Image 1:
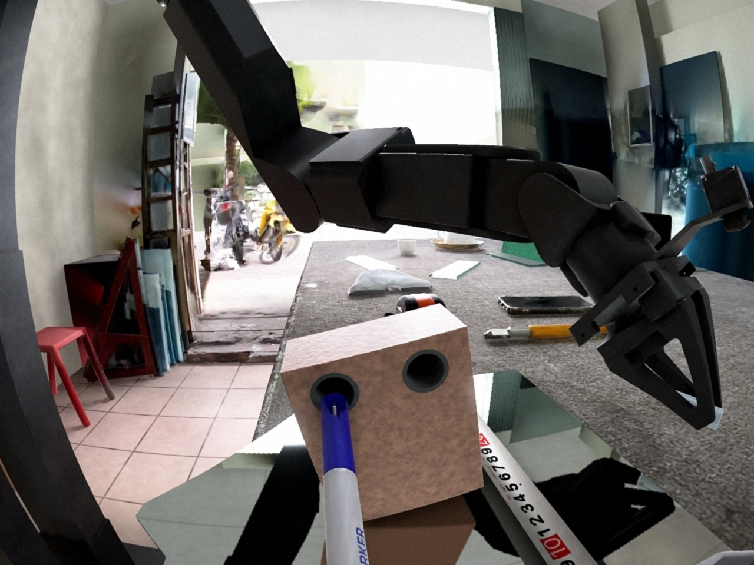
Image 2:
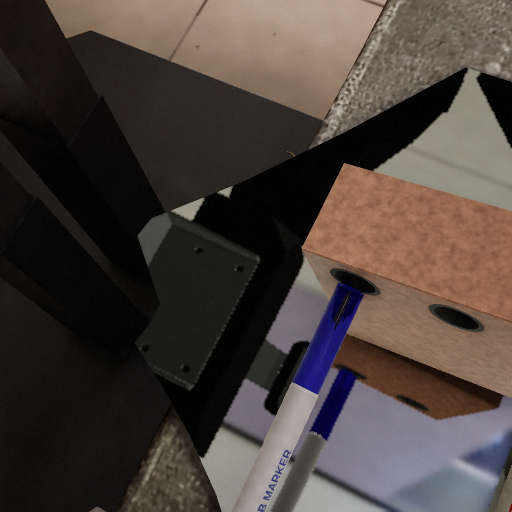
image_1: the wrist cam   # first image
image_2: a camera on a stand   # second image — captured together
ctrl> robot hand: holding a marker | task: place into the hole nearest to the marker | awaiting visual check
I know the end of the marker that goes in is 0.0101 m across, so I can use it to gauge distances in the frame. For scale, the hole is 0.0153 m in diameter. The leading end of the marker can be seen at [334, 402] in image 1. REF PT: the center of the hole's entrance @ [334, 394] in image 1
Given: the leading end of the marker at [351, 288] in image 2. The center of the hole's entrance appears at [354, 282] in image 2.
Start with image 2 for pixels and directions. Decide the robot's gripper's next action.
Tilt the marker's back end 8 degrees toward the viewer, pivoting on its leading end. Shift the marker 2.3 mm toward the viewer. Then push it straight in.
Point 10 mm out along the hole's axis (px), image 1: [335, 407]
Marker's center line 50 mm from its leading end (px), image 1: [342, 507]
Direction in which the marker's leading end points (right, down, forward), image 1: [-0.14, -0.34, 0.93]
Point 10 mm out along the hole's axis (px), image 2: [343, 307]
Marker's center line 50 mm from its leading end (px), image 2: [290, 419]
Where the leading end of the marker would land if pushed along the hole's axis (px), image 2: [353, 283]
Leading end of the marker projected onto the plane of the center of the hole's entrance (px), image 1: [333, 399]
